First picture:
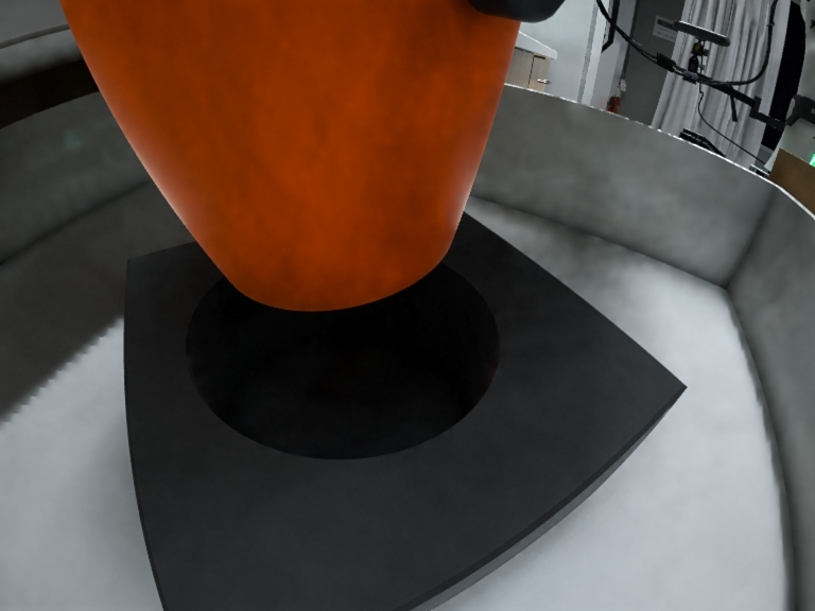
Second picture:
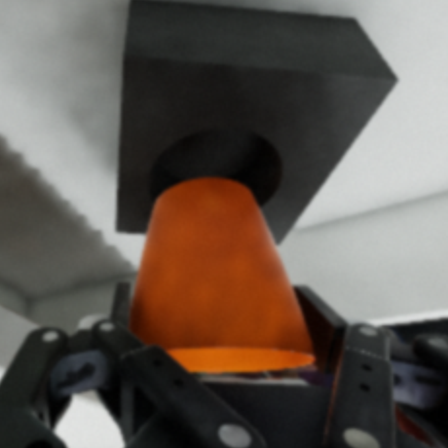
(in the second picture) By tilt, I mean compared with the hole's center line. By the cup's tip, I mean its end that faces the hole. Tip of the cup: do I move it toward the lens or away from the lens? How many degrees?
Away from the lens, 10°
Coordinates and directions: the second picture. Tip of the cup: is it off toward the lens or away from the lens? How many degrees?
Toward the lens, 10°
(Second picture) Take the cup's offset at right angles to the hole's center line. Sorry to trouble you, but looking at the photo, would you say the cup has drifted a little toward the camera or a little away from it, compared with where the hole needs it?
toward
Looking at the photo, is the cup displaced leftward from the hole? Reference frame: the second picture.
Yes
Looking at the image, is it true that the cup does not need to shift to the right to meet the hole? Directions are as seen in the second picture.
No
